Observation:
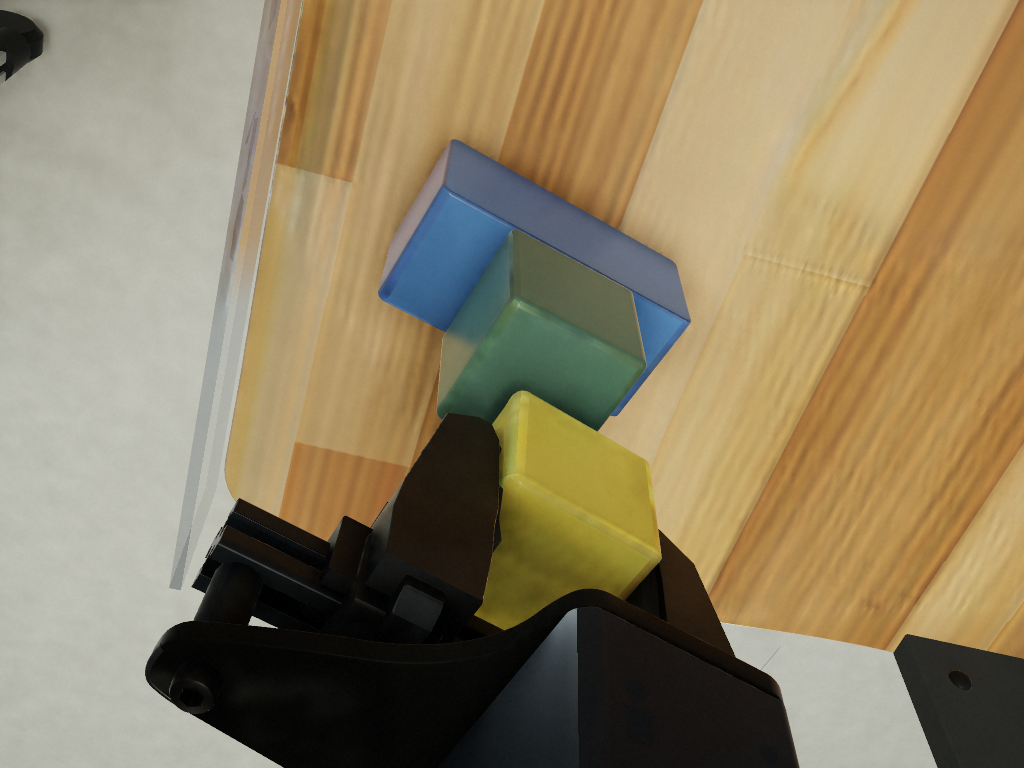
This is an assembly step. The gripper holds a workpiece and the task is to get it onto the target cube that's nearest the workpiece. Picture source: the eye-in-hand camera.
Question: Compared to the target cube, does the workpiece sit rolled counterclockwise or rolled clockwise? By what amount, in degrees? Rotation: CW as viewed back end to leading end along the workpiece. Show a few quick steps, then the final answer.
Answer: Across its leading end, its midline runs from (474, 443) to (607, 518)
Matched to the target cube, that would run from (472, 445) to (609, 516)
So it's rolled about 2° clockwise
So: Clockwise, 2 degrees
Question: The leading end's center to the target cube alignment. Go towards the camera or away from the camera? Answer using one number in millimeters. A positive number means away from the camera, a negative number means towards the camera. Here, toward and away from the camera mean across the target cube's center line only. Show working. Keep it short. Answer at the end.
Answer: Leading end at (542, 481), target cube at (540, 393)
Gap along the axis ≈ 9.1 mm
Pushed straight on, it lands at (541, 452)
Its miss has a component of 58.6 px away from the camera
Scale that way ≈ 4.3 px/mm
Offset = 58.6 / 4.3 = 13.6 mm
So: -13.6
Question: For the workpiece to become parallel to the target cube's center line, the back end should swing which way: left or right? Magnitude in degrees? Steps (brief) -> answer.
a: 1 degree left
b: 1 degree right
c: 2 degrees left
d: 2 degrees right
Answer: Leading end at (542, 481)
20 mm back along its center line: (540, 546)
If it were straight, that would be at (544, 553)
The difference has a component of 4.6 px left
At about 5.85 px/mm, that's 4.6 / 5.85 = 0.8 mm
Its back end leans asin(0.8 / 20) = 2° that way, so its leading end points right
So: d
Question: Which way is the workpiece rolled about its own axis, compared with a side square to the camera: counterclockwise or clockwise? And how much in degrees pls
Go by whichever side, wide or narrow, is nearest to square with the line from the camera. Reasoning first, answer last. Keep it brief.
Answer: Across its leading end, its midline runs from (474, 443) to (607, 518)
Square to the camera, that would run from (462, 478) to (622, 484)
So it's rolled about 32° clockwise
So: Clockwise, 32 degrees
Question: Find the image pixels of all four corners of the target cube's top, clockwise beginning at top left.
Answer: (514, 297), (650, 367), (563, 480), (433, 419)
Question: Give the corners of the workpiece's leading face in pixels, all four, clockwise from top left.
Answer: (518, 383), (655, 462), (563, 570), (432, 500)
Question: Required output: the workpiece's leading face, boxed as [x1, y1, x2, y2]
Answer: [432, 383, 655, 570]
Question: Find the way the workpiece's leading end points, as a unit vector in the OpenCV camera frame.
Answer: [0.04, -0.48, 0.88]
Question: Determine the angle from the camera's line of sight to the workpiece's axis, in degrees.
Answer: 33 degrees
